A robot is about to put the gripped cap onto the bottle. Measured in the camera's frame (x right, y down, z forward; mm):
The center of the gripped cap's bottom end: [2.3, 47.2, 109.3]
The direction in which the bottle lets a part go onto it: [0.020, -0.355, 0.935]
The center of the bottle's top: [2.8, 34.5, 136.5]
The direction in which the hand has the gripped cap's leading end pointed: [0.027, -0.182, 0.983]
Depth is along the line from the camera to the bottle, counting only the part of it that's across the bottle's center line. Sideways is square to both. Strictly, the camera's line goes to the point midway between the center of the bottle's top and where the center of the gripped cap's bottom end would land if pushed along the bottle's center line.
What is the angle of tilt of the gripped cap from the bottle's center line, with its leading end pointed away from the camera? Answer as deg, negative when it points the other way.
10

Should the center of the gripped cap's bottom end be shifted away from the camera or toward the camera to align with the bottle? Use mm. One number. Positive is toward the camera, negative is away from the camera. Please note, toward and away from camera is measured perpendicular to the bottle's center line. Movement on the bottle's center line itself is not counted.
2.2

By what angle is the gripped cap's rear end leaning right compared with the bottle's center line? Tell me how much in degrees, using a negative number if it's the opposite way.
0
